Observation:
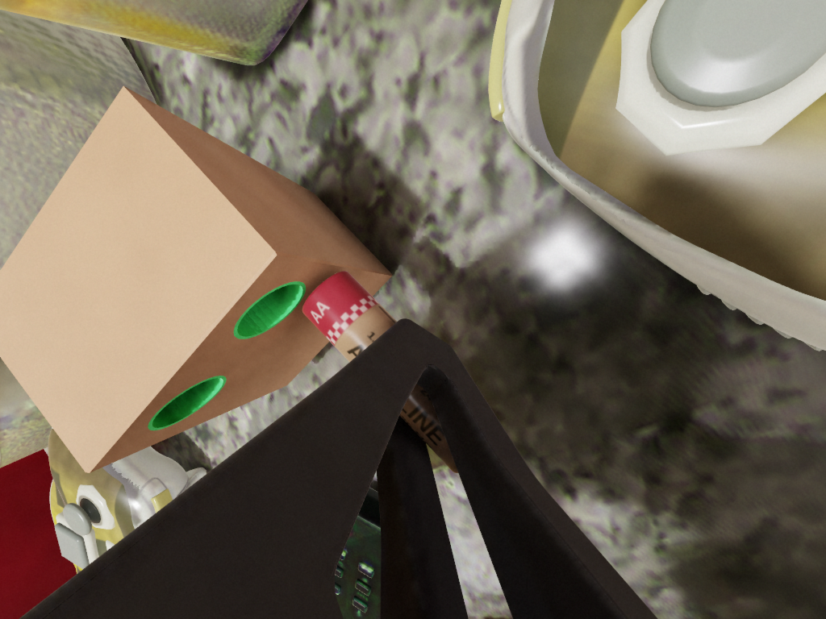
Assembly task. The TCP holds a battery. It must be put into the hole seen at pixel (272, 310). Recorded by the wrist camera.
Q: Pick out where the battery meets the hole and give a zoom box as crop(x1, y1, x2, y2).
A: crop(150, 150, 470, 470)
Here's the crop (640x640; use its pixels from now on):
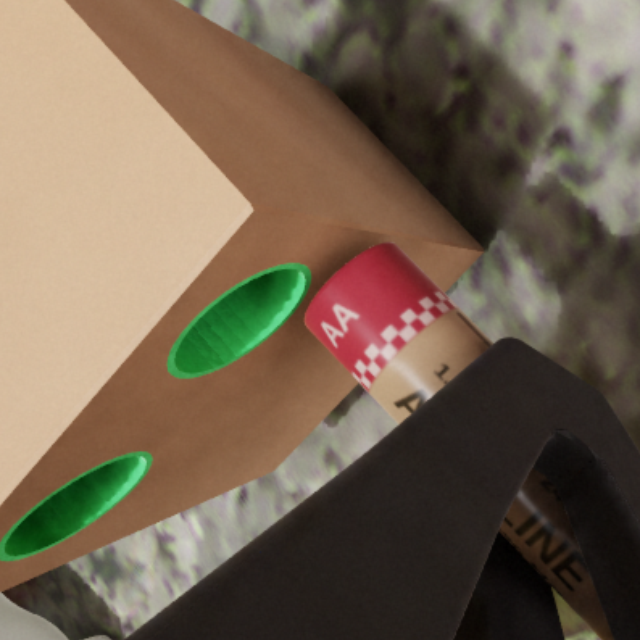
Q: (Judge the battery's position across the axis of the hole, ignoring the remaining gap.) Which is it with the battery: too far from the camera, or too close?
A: Too far from the camera, 5.4 mm.
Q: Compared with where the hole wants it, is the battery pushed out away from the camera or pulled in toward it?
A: Pushed out
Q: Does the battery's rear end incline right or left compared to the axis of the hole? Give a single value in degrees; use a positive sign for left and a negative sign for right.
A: -1
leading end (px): (344, 276)
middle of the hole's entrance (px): (243, 321)
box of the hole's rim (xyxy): [174, 269, 305, 373]
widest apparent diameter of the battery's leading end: 121 px
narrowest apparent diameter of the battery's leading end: 38 px
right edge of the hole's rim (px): (303, 273)
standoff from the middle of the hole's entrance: 1.4 mm
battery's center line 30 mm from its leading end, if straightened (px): (519, 466)
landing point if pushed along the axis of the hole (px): (336, 268)
